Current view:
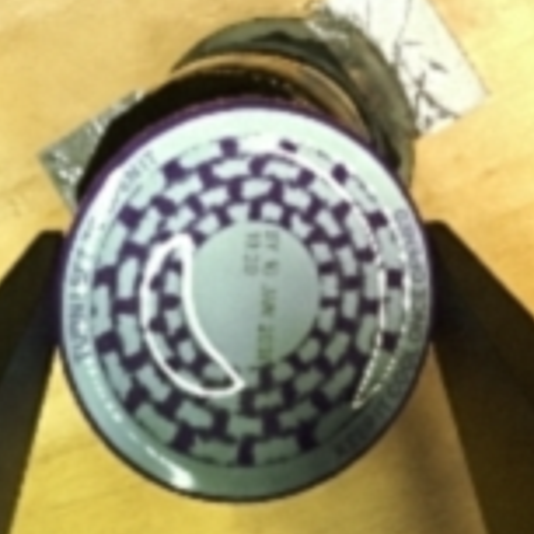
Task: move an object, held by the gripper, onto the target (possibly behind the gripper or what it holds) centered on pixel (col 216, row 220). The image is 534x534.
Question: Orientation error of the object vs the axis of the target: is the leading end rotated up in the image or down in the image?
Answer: Down

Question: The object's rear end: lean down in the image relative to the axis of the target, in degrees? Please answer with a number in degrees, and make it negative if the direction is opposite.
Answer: -4

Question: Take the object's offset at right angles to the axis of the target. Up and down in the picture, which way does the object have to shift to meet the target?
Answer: Up

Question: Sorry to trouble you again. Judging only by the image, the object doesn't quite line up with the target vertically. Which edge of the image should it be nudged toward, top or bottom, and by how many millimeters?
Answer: Top, 8.2 mm

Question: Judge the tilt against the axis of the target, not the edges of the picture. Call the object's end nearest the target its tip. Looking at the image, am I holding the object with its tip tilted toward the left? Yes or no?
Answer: Yes

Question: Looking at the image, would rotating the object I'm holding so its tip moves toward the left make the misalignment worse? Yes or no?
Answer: Yes
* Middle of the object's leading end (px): (249, 284)
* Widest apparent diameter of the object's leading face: 396 px
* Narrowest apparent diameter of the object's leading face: 369 px
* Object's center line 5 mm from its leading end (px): (251, 291)
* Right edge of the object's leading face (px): (429, 280)

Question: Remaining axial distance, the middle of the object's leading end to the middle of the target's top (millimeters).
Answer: Hard to tell when looking along the axis: probably 2 to 19 mm. A look from the side would settle it.
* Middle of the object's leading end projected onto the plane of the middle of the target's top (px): (259, 262)
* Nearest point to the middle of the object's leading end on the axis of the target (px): (200, 237)
